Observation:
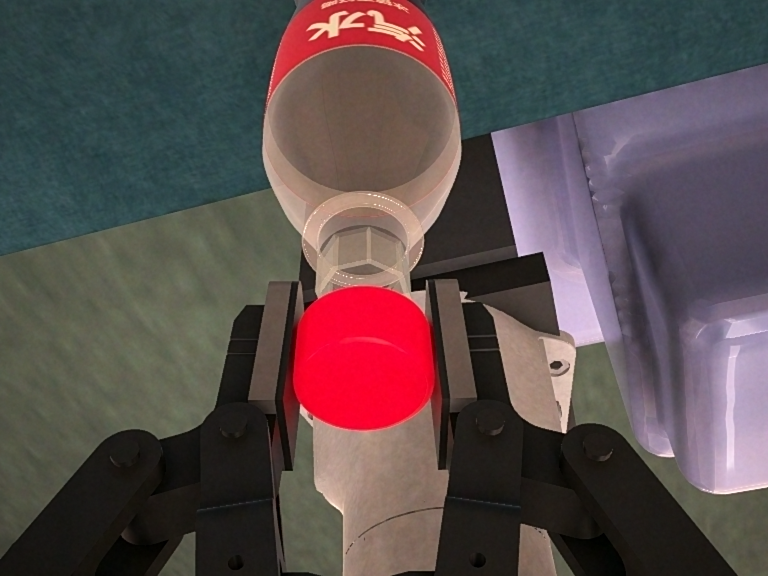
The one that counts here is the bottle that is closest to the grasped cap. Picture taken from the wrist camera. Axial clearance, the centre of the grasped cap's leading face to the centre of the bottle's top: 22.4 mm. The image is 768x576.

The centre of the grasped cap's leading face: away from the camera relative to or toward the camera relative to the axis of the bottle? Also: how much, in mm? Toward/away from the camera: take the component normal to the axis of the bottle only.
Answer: 9 mm toward

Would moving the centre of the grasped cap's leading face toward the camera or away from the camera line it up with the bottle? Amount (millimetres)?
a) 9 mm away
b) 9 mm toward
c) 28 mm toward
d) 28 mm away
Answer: a
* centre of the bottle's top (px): [363, 295]
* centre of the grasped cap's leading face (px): [363, 332]
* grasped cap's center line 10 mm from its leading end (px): [363, 365]
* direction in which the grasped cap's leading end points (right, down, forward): [-0.02, -0.66, 0.75]
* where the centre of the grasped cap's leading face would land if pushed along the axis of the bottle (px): [363, 267]
